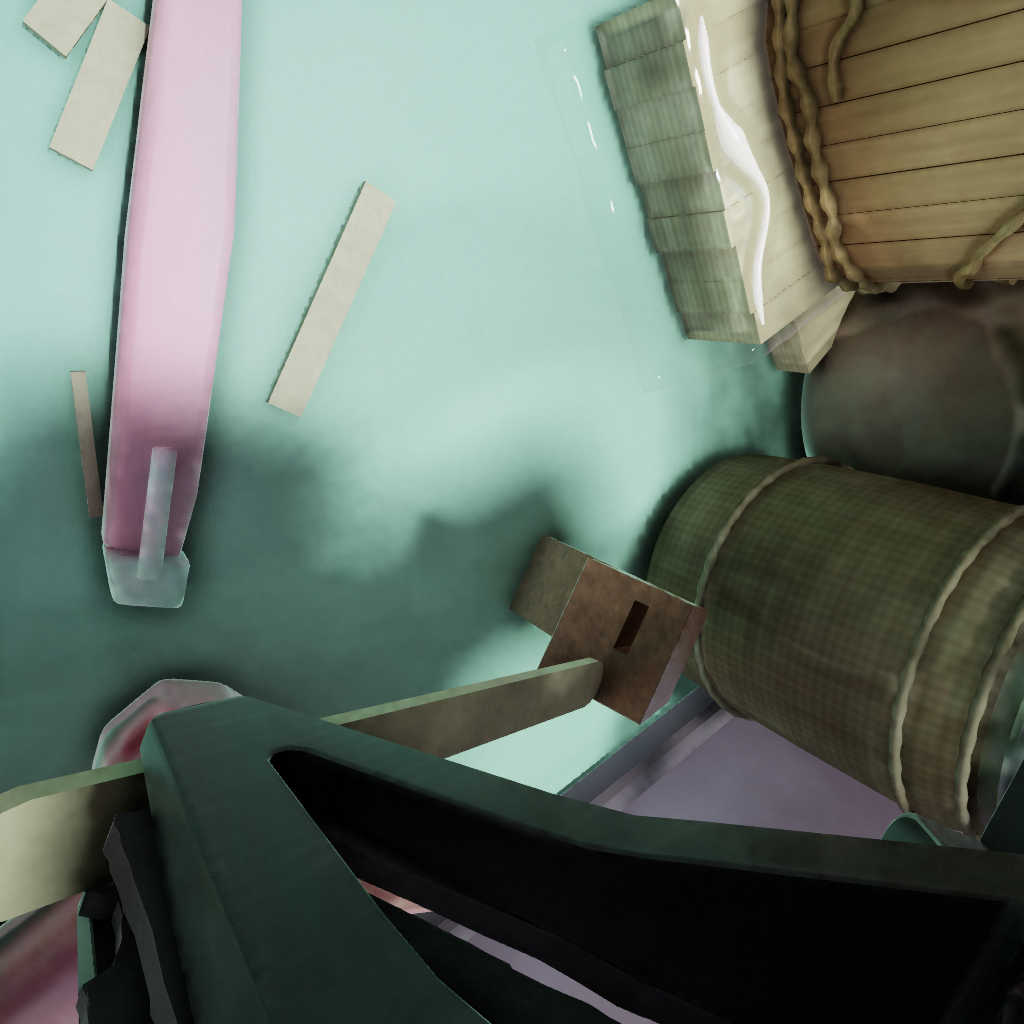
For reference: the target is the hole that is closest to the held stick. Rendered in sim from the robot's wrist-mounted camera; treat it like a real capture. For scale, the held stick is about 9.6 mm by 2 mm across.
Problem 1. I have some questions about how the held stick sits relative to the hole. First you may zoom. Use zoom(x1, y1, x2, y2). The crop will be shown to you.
zoom(440, 540, 720, 820)
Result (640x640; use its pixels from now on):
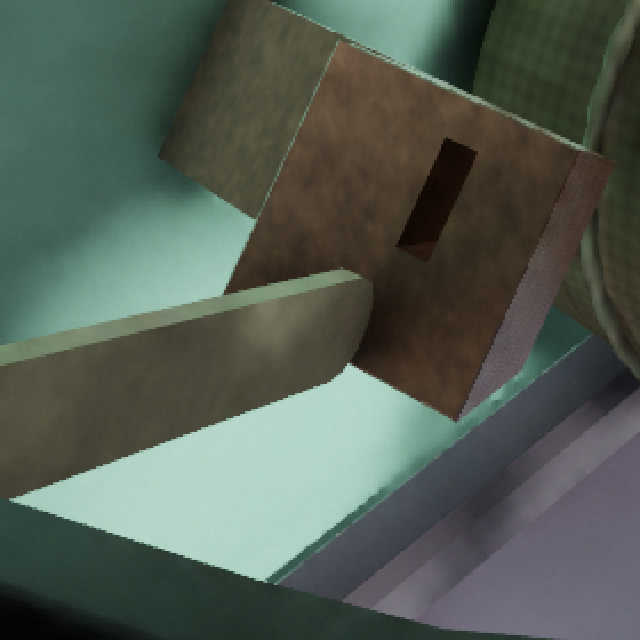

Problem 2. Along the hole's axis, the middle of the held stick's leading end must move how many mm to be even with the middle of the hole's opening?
Hard to tell when looking along the axis: roughly 0 to 14 mm. A look from the side would help.

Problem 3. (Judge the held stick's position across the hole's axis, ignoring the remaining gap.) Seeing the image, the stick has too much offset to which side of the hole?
The left
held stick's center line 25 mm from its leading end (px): (227, 357)
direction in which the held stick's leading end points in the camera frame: [0.50, 0.09, 0.86]
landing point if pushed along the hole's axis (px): (359, 318)

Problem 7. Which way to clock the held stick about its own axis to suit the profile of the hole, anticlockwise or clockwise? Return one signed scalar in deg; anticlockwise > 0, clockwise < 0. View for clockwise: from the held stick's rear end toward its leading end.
-5

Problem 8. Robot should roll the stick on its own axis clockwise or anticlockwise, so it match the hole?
clockwise
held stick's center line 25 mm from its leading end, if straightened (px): (286, 340)
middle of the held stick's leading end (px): (358, 318)
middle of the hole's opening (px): (436, 199)
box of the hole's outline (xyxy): [395, 137, 478, 262]

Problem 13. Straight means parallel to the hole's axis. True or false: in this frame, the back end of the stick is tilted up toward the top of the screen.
False

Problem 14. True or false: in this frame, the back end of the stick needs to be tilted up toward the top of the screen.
True

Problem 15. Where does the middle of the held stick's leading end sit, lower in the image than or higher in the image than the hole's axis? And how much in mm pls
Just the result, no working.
10 mm lower

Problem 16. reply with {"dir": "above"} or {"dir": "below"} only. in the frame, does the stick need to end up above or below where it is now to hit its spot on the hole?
{"dir": "above"}
